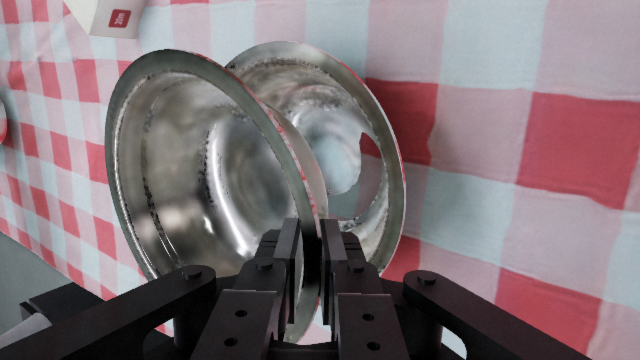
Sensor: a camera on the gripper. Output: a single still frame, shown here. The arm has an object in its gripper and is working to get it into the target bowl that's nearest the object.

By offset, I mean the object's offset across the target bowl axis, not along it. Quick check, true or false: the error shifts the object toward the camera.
False

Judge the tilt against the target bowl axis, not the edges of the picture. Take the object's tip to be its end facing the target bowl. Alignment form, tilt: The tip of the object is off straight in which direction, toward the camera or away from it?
The tip is off straight by 1.6° toward the camera.

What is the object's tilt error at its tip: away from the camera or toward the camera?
The tip is off by 1.6° toward the camera.

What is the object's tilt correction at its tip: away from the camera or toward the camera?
The tip needs 1.6° away from the camera.

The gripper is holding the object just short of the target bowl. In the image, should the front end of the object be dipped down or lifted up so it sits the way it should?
down

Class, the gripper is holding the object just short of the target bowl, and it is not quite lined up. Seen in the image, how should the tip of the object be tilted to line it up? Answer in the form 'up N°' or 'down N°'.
down 3.2°
